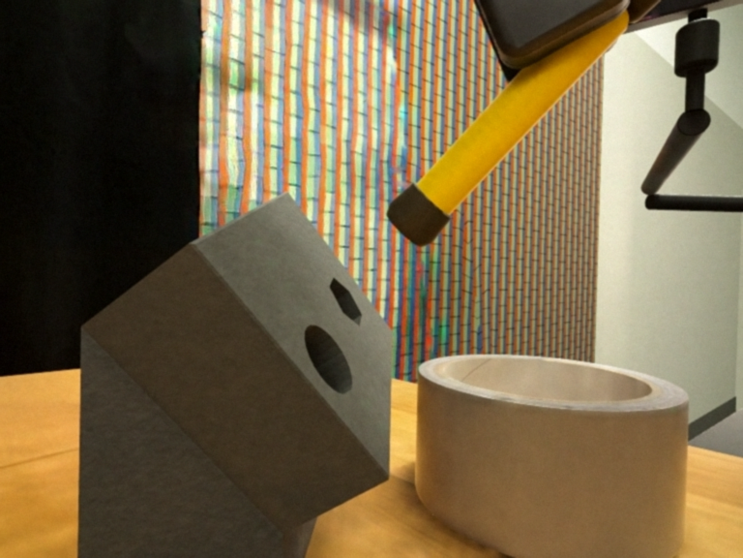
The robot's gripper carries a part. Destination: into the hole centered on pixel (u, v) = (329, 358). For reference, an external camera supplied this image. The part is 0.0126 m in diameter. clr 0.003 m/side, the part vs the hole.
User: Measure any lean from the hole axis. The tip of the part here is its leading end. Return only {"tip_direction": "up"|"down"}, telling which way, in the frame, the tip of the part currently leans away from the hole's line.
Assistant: {"tip_direction": "down"}
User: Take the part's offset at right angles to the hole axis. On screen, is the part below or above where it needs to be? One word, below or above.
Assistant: above
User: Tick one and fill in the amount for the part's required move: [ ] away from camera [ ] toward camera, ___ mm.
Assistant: Away from camera, 2.5 mm
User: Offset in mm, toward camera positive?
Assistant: 2.5 mm
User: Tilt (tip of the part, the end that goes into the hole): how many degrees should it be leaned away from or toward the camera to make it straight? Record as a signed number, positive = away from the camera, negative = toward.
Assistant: -6.9°
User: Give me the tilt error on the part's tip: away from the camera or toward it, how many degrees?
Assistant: Away from the camera, 6.9°
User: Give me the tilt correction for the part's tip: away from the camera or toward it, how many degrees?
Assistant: Toward the camera, 6.9°
